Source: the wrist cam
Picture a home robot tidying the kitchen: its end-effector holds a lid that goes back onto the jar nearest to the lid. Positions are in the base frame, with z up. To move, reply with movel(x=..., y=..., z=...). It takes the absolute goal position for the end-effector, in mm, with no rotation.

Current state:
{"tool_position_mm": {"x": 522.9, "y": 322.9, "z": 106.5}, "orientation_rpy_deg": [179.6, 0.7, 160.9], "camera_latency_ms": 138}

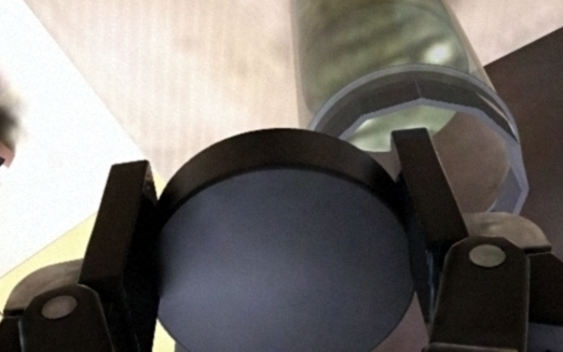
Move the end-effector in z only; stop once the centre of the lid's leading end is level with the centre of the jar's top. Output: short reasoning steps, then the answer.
Now at {"x": 522.9, "y": 322.9, "z": 106.5}
Move by {"x": 0.0, "y": 0.0, "z": -6.6}
x: 522.9 + 0.0 = 522.9
y: 322.9 + 0.0 = 322.9
z: 106.5 - 6.6 = 99.9
So: movel(x=522.9, y=322.9, z=99.9)
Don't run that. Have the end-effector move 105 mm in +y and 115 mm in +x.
movel(x=637.9, y=427.9, z=106.5)
